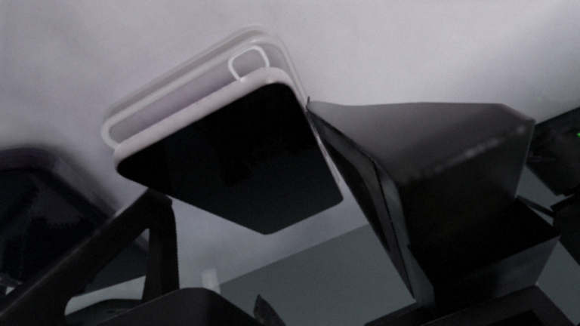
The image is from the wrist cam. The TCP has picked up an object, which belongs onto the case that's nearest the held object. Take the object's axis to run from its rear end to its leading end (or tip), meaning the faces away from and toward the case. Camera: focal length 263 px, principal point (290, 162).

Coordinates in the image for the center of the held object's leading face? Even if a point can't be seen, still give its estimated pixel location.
(267, 178)
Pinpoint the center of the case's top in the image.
(266, 170)
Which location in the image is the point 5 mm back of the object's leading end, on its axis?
(270, 185)
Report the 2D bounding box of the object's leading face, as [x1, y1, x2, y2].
[103, 55, 340, 226]
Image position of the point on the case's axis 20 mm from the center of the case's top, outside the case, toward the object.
(277, 201)
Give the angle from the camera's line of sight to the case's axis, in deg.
60°
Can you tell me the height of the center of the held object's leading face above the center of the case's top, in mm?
3.0 mm
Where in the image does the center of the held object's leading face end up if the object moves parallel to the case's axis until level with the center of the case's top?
(266, 174)
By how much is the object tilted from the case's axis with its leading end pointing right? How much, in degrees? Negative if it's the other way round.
1
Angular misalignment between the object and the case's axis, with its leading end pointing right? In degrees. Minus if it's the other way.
1
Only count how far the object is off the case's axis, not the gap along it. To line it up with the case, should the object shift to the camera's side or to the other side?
the camera's side
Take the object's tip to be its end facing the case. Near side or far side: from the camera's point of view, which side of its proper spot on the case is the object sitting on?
Far side
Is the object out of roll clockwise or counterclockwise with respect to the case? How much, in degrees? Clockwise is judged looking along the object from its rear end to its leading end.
0°
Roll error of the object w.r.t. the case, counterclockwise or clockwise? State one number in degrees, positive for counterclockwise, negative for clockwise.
0
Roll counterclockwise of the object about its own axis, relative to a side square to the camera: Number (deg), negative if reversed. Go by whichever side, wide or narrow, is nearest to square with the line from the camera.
14
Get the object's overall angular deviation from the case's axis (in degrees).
1°
